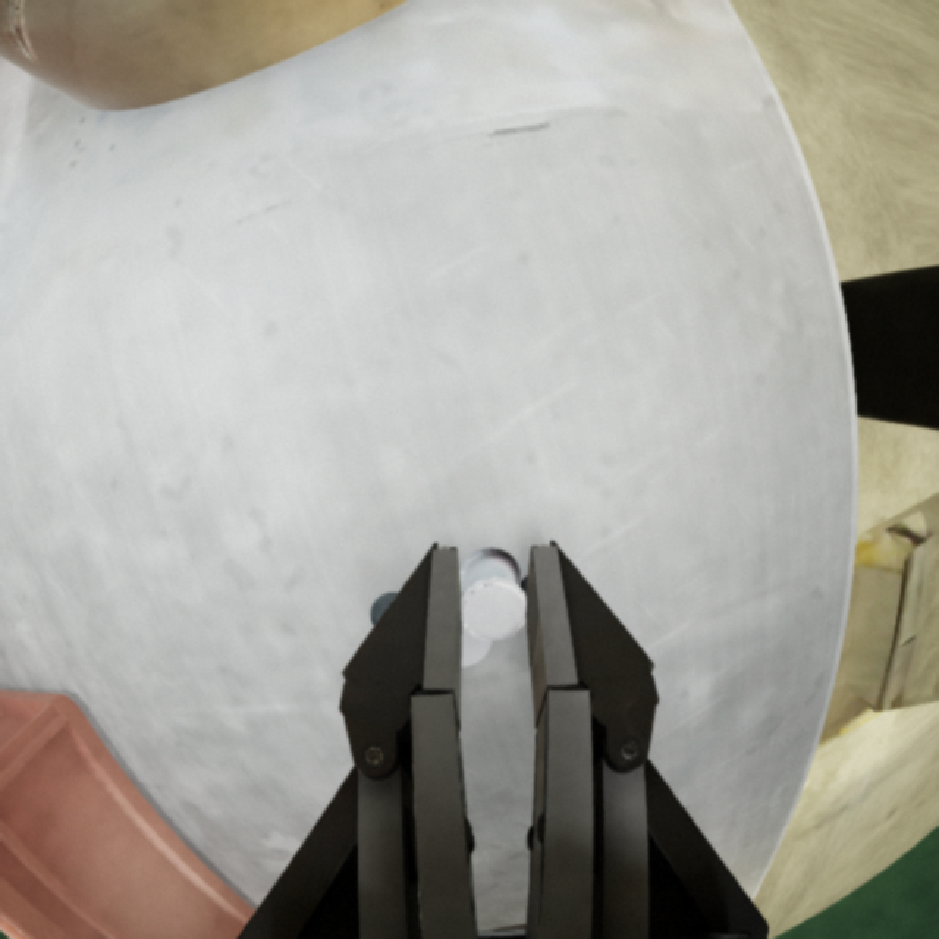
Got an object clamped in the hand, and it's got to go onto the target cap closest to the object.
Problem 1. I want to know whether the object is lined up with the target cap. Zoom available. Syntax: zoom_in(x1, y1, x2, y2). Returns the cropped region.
zoom_in(410, 510, 560, 660)
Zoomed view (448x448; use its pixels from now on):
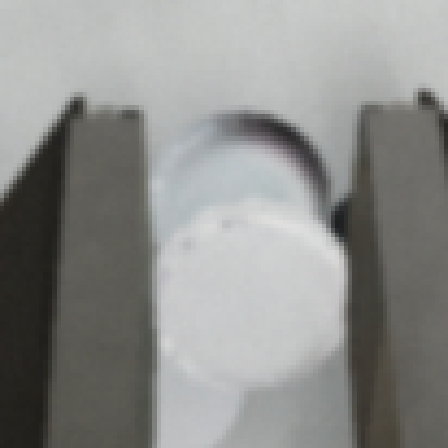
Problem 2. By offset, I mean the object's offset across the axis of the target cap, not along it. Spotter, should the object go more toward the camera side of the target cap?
Yes
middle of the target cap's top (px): (240, 207)
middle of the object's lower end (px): (250, 292)
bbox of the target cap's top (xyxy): [147, 120, 333, 289]
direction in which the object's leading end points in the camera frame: [-0.03, -0.19, 0.98]
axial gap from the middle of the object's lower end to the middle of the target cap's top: 14.6 mm
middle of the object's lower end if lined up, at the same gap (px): (249, 273)
